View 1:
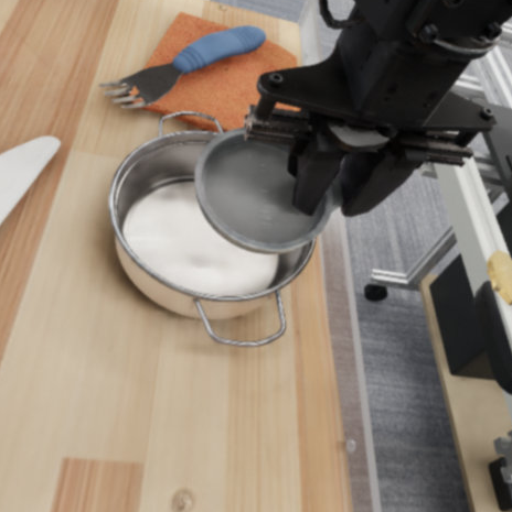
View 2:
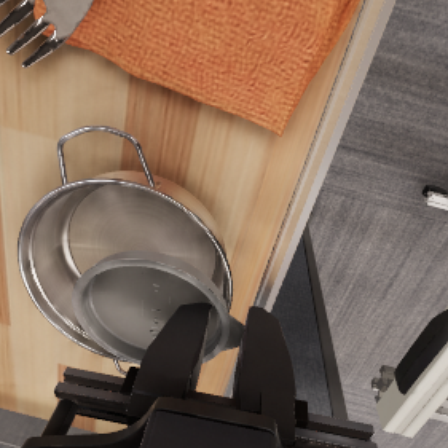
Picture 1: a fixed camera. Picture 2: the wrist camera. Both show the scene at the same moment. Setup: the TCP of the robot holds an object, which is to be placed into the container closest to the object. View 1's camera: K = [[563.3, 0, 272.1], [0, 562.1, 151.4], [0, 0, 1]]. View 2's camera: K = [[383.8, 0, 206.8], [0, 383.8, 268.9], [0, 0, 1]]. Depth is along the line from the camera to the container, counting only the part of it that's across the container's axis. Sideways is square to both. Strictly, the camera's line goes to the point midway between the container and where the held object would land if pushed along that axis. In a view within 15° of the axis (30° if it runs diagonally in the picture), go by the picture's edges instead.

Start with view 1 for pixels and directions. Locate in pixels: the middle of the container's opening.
(218, 204)

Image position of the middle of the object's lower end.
(260, 193)

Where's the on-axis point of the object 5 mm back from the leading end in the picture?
(264, 188)

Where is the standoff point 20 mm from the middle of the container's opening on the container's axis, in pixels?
(228, 176)

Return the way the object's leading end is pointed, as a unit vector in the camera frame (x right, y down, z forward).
[-0.30, 0.56, 0.77]

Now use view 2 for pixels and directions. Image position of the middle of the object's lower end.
(155, 307)

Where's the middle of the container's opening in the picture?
(122, 285)

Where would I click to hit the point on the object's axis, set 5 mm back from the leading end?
(152, 316)

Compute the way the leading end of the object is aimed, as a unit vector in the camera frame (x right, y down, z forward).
[0.15, -0.64, 0.76]

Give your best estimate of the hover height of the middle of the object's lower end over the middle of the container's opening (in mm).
11.1

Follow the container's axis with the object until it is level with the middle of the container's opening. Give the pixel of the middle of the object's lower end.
(161, 292)

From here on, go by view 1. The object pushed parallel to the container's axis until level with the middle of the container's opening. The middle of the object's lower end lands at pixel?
(254, 208)

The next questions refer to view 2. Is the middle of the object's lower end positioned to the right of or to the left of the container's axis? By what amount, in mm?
16.5 mm right

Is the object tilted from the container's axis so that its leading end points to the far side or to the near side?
Near side

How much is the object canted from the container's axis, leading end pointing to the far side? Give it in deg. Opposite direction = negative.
-8

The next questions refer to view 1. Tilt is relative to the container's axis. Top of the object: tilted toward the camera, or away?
Toward

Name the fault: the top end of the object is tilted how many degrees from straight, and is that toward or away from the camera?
8 degrees toward the camera
